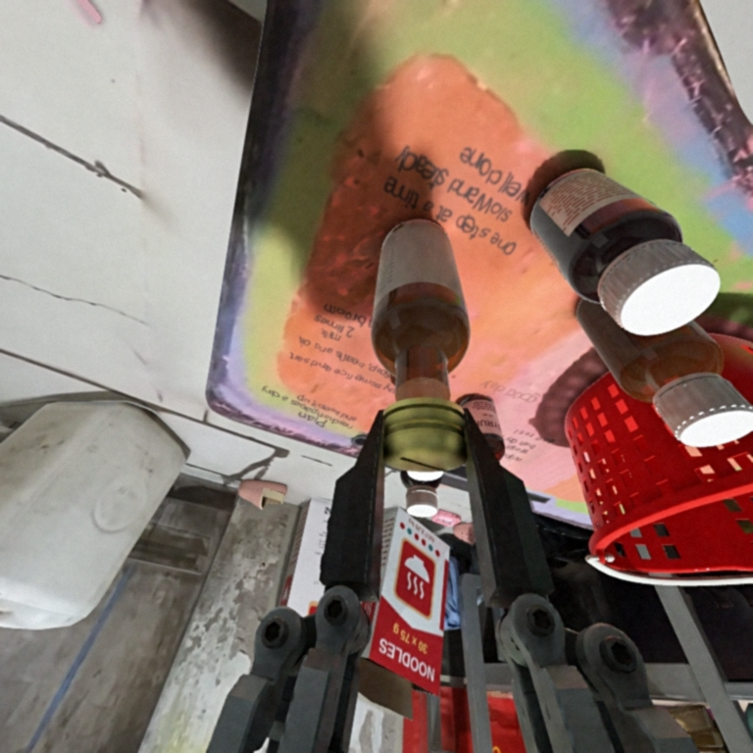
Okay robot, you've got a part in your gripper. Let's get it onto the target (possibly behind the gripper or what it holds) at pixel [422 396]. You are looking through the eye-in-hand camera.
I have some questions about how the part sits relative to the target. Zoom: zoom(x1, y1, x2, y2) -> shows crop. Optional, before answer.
zoom(370, 350, 510, 490)
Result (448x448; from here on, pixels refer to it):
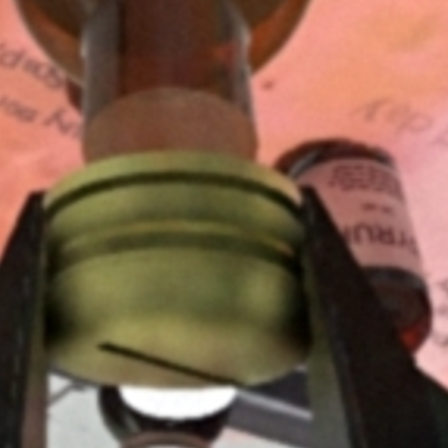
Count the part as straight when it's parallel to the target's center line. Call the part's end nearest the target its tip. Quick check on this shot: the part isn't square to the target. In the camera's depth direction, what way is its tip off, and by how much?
Toward the camera, 14°
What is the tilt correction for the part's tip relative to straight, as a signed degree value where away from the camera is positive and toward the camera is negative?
+14°
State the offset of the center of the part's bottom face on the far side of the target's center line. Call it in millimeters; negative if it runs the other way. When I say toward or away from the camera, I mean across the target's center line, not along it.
-1.6
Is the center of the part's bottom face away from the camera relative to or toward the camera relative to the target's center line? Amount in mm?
1.6 mm toward
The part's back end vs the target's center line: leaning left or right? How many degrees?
1° left
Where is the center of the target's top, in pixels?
(169, 150)
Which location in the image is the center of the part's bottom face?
(169, 204)
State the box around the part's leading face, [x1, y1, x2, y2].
[42, 146, 302, 251]
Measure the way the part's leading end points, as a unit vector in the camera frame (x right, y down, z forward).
[0.04, -0.86, 0.51]
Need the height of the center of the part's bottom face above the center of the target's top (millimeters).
9.9
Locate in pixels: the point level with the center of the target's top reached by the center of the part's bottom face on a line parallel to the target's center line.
(167, 141)
